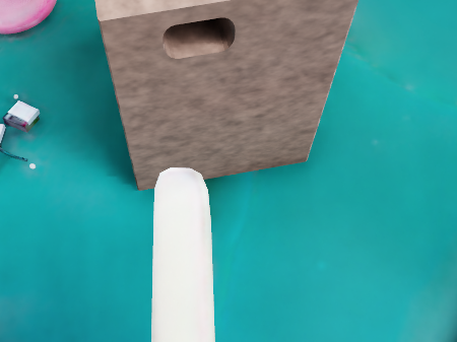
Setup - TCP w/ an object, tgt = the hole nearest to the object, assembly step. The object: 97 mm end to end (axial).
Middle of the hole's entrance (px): [199, 38]
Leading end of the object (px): [180, 169]
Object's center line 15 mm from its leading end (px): [180, 250]
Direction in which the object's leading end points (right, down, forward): [0.00, -0.94, 0.34]
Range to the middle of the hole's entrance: 12.4 cm

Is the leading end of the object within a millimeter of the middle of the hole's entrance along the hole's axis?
No
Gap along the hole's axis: 28 mm
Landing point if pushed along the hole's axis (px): [157, 51]
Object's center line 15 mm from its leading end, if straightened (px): [195, 245]

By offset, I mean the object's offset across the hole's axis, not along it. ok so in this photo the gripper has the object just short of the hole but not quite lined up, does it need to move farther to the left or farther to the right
farther to the right

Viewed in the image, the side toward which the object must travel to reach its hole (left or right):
Right

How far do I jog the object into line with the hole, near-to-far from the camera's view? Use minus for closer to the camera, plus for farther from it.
-1 mm

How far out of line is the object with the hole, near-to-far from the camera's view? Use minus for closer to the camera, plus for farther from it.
+1 mm

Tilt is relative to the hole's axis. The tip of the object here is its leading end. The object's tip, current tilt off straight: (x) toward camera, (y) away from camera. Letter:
x

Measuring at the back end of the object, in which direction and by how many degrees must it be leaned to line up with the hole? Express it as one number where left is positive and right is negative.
-11°

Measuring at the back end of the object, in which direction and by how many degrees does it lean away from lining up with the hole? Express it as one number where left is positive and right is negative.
+11°
